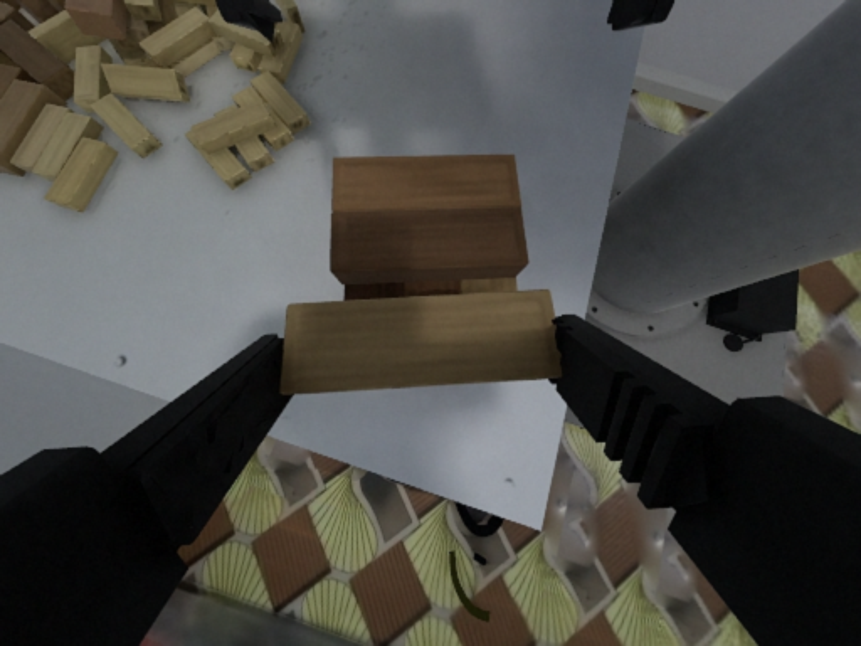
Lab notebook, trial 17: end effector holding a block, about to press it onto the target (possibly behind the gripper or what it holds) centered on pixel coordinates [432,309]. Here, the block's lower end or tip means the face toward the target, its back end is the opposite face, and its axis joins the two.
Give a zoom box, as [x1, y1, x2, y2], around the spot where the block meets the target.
[190, 230, 570, 610]
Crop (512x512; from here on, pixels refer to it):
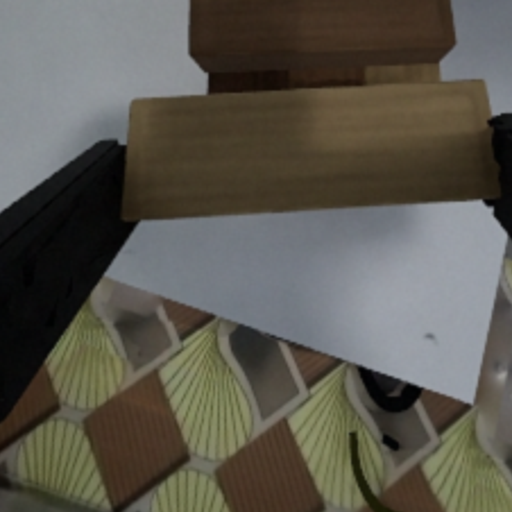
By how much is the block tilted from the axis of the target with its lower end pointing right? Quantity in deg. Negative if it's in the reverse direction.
2
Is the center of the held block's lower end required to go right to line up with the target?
Yes
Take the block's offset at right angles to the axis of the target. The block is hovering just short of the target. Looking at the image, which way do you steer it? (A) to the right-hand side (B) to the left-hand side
A
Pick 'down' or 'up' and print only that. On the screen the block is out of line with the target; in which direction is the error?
down
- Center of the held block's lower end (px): (314, 157)
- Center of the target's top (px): (327, 107)
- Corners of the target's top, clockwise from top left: (285, 68), (364, 66), (370, 146), (287, 150)
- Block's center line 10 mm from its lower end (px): (312, 148)
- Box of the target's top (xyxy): [285, 66, 370, 150]
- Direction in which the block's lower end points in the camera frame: [0.00, 0.26, 0.97]
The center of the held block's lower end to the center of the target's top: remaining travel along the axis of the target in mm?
Unclear when looking along the axis: about 15 to 26 mm. A side view would settle it.
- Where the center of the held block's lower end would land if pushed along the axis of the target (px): (313, 165)
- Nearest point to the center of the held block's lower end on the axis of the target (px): (330, 86)
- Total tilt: 4 degrees
